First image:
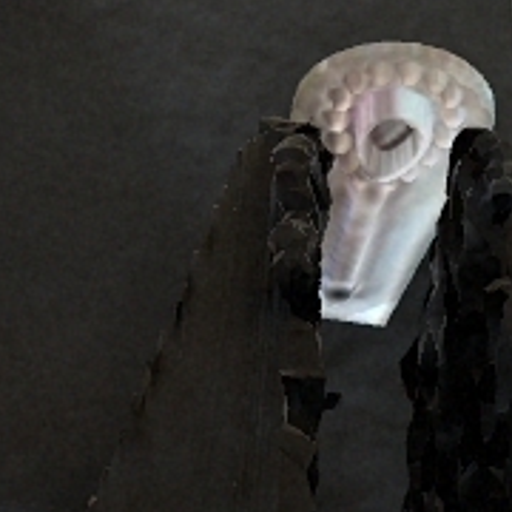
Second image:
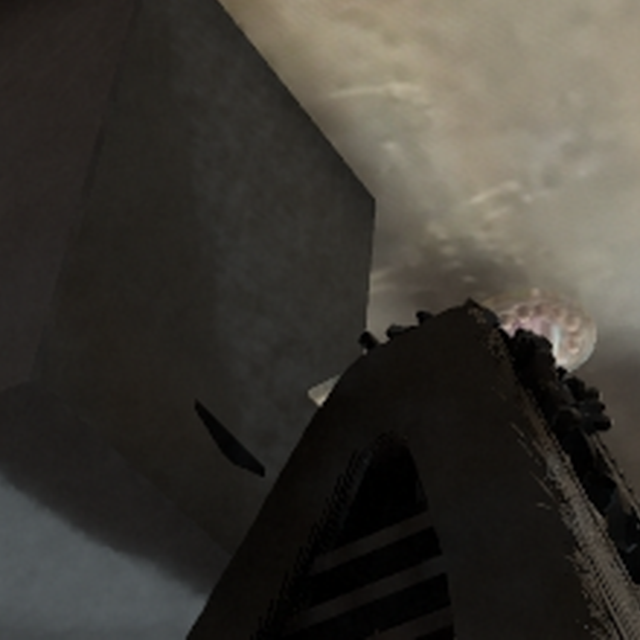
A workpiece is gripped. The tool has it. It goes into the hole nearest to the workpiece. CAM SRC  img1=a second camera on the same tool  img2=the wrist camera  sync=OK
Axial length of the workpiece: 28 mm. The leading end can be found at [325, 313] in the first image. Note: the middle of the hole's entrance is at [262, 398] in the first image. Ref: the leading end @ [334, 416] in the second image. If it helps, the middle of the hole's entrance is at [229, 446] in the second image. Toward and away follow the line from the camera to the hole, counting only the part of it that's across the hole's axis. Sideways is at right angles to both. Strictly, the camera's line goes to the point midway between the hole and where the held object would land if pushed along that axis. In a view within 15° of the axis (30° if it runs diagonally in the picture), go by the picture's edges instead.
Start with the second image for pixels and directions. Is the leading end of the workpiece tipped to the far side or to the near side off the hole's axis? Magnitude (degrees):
Far side, 3°
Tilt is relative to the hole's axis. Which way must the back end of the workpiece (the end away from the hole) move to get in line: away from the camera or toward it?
Away from the camera
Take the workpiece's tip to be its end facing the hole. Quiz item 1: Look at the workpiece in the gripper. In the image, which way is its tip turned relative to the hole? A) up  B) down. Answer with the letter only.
B
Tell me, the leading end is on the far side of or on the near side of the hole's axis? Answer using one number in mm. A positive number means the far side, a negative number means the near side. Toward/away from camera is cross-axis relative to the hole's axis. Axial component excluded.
2.3
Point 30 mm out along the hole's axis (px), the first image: [377, 162]
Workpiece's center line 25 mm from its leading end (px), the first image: [404, 85]
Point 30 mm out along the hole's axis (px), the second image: [503, 357]
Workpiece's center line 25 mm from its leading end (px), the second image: [558, 326]
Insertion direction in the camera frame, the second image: [-0.88, 0.34, 0.34]
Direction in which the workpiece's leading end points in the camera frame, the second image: [-0.84, 0.40, 0.38]
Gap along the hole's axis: 10.7 mm
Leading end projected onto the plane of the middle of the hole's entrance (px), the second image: [242, 446]
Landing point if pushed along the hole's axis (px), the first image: [288, 386]
